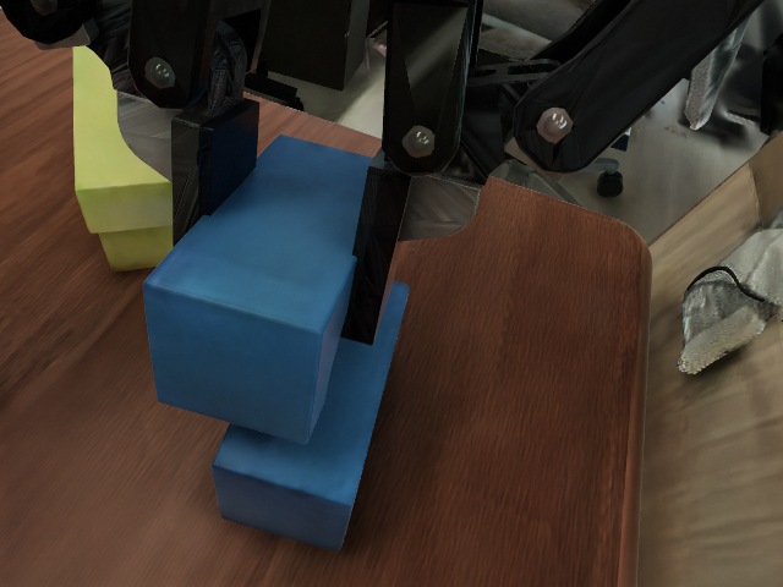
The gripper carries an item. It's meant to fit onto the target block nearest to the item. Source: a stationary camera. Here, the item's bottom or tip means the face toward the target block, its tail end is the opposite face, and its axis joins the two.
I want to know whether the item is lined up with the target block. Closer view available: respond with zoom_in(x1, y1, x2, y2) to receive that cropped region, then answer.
zoom_in(80, 127, 540, 587)
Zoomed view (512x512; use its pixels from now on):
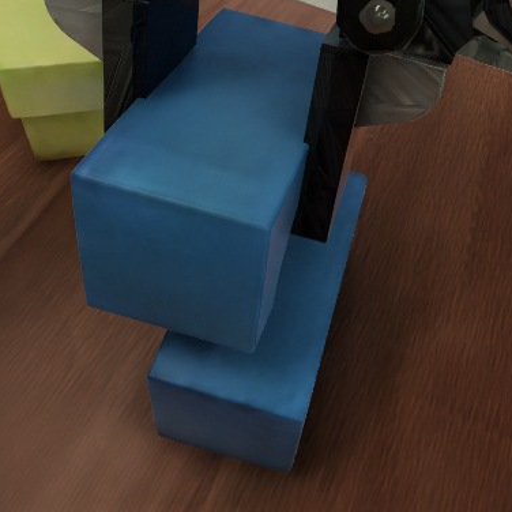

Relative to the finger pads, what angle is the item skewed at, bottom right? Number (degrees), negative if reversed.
0

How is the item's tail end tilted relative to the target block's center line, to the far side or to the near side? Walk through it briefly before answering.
If it were straight, the item would be seen about 38° from end-on
It's seen about 47° from end-on
Its tail end leans 47 - 38 = 9° to the far side, so its bottom points to the near side
=> far side

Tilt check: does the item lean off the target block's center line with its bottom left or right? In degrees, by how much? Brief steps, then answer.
Bottom at [231, 215]
20 mm back along its center line: [238, 134]
If it were straight, that would be at [233, 145]
The difference has a component of 3.2 px right
At about 5.68 px/mm, that's 3.2 / 5.68 = 0.6 mm
Its tail end leans asin(0.6 / 20) = 2° that way, so its bottom points left
=> 2° left

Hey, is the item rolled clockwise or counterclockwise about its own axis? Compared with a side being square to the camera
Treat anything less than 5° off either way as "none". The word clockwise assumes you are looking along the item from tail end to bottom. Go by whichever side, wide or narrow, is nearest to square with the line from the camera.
clockwise

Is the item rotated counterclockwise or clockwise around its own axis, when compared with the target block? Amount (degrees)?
1° clockwise

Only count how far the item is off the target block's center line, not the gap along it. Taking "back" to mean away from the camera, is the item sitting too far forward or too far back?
too far back
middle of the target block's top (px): [273, 260]
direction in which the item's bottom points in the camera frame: [-0.17, 0.76, 0.63]
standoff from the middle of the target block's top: 5.1 mm
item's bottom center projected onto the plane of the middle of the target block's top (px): [231, 230]
